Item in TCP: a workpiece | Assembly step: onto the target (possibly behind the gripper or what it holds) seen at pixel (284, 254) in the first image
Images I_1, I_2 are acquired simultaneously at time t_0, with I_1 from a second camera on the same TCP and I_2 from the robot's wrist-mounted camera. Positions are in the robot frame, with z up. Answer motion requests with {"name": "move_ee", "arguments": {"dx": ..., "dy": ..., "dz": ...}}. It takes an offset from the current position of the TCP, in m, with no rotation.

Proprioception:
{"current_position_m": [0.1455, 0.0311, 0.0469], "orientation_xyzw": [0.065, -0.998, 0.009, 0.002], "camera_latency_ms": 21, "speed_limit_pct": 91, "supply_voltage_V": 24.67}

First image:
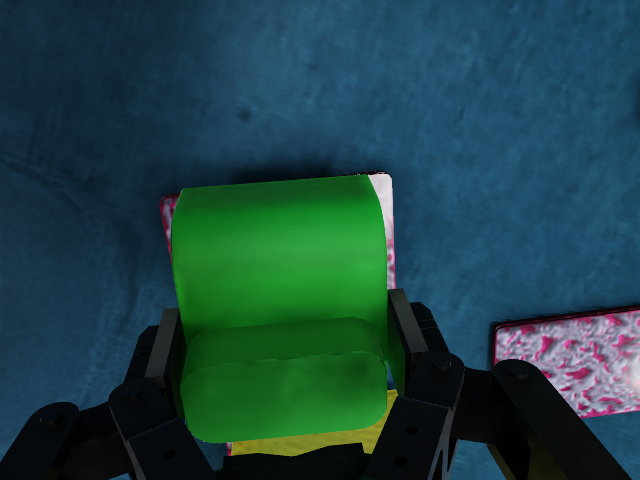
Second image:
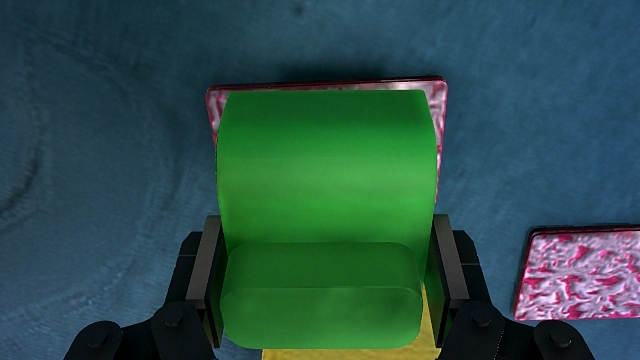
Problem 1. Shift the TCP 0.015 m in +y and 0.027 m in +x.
{"name": "move_ee", "arguments": {"dx": 0.0270, "dy": 0.0150, "dz": 0.0000}}
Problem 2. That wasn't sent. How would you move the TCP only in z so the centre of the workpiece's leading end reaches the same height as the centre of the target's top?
{"name": "move_ee", "arguments": {"dx": 0.0000, "dy": 0.0000, "dz": -0.0193}}
